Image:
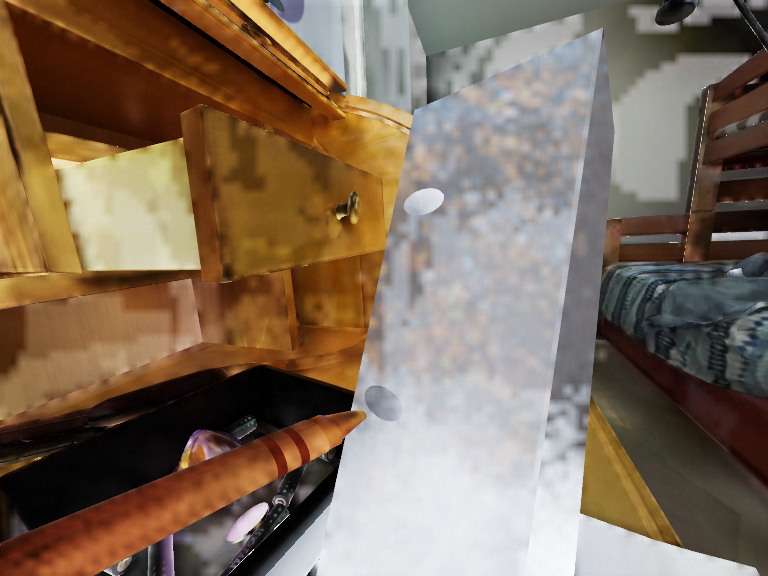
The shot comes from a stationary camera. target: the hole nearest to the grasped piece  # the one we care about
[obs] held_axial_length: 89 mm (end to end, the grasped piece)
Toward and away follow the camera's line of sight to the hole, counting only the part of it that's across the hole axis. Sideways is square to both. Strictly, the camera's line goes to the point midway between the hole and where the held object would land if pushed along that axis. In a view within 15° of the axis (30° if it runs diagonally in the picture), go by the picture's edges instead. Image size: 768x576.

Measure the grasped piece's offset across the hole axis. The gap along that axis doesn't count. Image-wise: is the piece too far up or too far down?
Too far down

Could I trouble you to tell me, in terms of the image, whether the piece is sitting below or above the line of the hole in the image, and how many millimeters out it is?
Below, 2.0 mm

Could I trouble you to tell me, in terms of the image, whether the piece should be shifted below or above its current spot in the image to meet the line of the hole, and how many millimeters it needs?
Above, 2.0 mm

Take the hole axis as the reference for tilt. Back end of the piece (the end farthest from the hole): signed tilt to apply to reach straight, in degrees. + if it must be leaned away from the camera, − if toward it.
-7°

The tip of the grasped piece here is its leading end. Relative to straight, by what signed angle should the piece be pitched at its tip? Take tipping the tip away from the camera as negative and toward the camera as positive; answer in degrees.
-7°

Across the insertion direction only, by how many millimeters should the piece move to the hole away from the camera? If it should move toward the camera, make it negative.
-4.5 mm

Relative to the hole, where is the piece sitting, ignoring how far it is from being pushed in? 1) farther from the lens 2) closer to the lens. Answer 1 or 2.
1

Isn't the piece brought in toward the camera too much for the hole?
No

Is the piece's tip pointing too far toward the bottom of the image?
No
